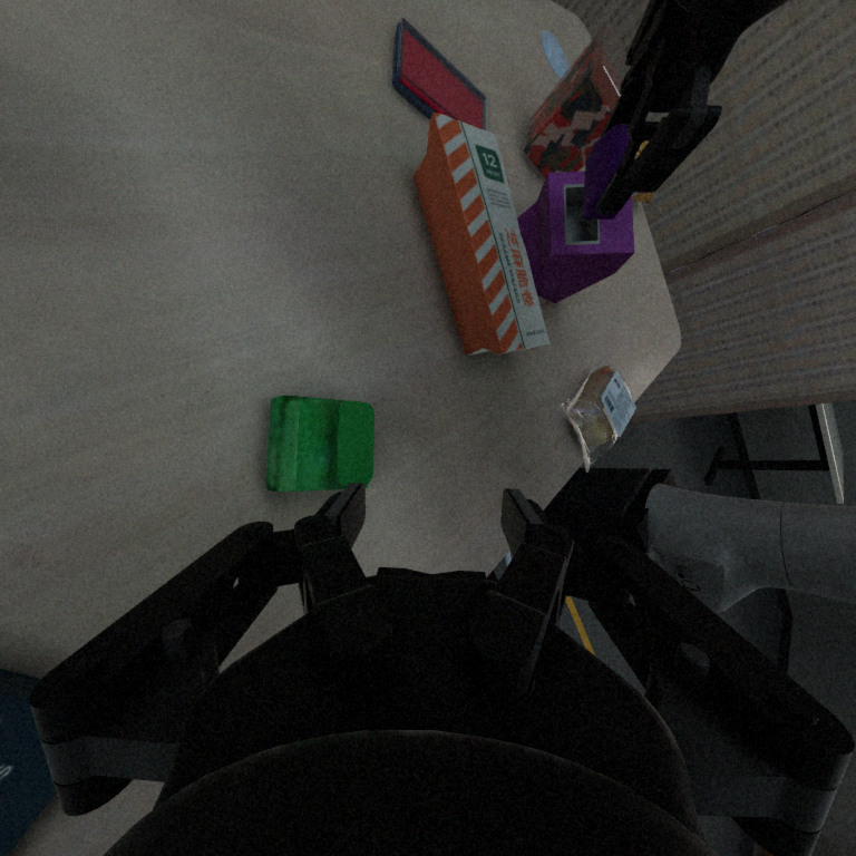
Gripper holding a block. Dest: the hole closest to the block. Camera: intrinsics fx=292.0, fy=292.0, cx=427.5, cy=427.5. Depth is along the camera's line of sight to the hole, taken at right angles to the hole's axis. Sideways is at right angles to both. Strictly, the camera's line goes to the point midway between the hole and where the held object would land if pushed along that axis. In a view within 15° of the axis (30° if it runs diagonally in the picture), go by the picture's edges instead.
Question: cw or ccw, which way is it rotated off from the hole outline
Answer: cw
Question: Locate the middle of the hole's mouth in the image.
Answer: (581, 213)
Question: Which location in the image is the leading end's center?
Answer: (599, 191)
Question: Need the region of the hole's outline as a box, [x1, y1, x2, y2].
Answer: [565, 186, 598, 241]
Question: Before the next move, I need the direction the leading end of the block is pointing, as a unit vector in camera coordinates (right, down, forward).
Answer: [0.08, 0.09, 0.99]
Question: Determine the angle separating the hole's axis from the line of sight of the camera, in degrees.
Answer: 44
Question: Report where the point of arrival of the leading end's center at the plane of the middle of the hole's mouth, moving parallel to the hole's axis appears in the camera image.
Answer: (583, 217)
